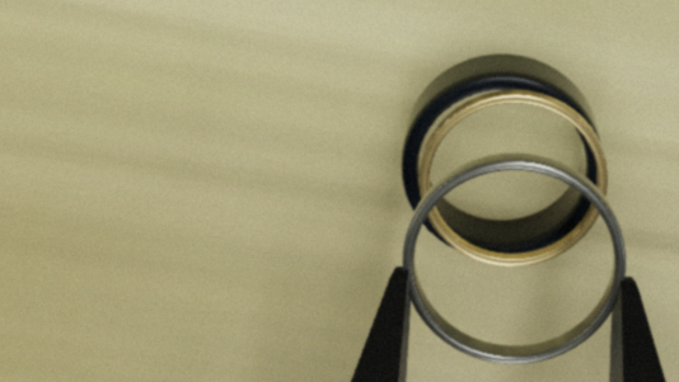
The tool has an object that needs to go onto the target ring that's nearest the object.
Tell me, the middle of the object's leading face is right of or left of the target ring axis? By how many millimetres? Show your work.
Leading end at (514,256), target ring at (513,184)
Gap along the axis ≈ 22.9 mm
Pushed straight on, it lands at (509,161)
Its miss has a component of 2.9 px left
Scale that way ≈ 8.92 px/mm
Offset = 2.9 / 8.92 = 0.3 mm
So: left, 0.3 mm
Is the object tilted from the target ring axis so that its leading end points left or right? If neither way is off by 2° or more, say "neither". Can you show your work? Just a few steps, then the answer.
Leading end at (514,256)
10 mm back along its center line: (514,301)
If it were straight, that would be at (517,309)
The difference has a component of 2.3 px left
At about 11.37 px/mm, that's 2.3 / 11.37 = 0.2 mm
Its rear end leans asin(0.2 / 10) = 1° that way, so its leading end points right
So: neither
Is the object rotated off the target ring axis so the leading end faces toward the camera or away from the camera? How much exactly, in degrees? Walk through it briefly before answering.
If it were straight, the object would be seen about 28° from end-on
It's seen about 23° from end-on
Its rear end leans 28 - 23 = 5° toward the camera, so its leading end points away from the camera
So: away, 5°
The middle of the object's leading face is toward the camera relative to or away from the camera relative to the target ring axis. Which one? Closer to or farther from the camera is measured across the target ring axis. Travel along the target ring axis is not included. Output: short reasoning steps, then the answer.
Leading end at (514,256), target ring at (513,184)
Gap along the axis ≈ 22.9 mm
Pushed straight on, it lands at (509,161)
Its miss has a component of 23.0 px toward the camera
Scale that way ≈ 8.19 px/mm
Offset = 23.0 / 8.19 = 2.8 mm
So: toward
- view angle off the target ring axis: 24°
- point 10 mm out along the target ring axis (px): (515,223)
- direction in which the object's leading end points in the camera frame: [-0.01, -0.42, 0.91]
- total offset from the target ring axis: 2.8 mm
